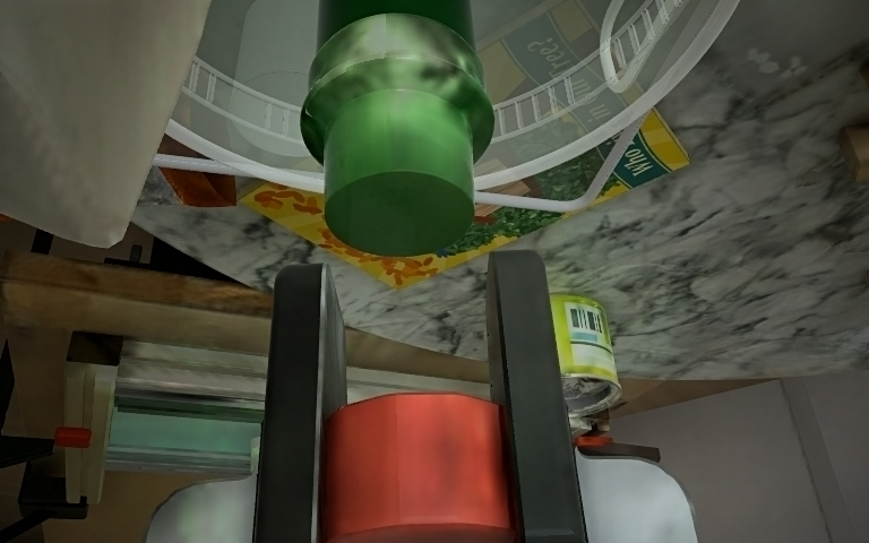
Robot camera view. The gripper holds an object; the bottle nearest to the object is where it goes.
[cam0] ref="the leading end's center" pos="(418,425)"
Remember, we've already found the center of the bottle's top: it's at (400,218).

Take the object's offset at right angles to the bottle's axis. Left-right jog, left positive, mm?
1 mm
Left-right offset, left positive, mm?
-1 mm
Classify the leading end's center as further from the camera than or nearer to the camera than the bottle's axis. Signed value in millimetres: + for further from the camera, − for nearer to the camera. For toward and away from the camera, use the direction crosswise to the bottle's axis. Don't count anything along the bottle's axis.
7
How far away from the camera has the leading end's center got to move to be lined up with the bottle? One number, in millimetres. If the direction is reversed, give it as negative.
-7
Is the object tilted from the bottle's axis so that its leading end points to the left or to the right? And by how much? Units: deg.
Right, 0.3°
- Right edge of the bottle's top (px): (476,216)
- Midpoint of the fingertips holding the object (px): (413,291)
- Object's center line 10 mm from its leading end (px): (420,507)
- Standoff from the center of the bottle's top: 26 mm
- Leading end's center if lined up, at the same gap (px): (405,404)
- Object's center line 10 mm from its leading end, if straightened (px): (421,507)
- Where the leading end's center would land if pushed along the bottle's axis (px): (411,247)
